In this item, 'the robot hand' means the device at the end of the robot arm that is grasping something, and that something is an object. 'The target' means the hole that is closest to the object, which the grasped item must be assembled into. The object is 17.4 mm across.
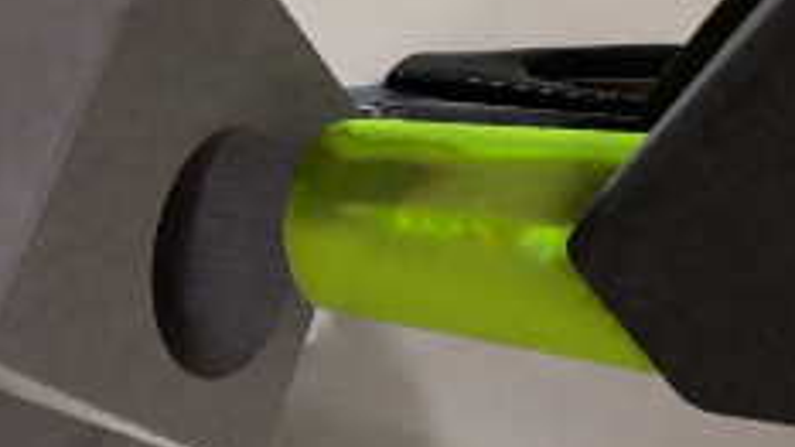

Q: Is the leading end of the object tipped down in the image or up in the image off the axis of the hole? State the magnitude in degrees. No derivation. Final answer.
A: Down, 1°
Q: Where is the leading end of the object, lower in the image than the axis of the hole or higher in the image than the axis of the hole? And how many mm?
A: Higher, 4.6 mm
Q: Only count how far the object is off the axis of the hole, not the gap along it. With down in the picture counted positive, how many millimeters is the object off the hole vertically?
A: -4.6 mm
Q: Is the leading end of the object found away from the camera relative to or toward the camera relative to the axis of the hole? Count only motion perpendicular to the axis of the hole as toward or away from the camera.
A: Away
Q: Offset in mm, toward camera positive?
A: -9.4 mm
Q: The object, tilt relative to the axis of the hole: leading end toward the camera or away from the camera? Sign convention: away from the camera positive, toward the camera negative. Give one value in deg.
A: 0
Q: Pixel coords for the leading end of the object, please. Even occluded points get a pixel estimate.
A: [328, 213]
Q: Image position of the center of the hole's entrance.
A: [234, 252]
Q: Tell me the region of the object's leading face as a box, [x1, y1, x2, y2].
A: [277, 120, 370, 306]
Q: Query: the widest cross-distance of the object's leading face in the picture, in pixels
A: 187 px
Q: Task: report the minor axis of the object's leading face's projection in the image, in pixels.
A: 91 px
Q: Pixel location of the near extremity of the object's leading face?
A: [279, 204]
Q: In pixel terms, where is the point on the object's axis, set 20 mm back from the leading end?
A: [554, 241]
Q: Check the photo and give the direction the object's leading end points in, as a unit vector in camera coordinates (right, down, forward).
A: [-0.80, -0.10, 0.59]
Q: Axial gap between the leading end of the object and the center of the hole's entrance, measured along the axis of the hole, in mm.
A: 3.2 mm
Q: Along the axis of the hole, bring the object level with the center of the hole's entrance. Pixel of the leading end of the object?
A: [298, 209]
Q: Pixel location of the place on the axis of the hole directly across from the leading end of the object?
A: [265, 258]
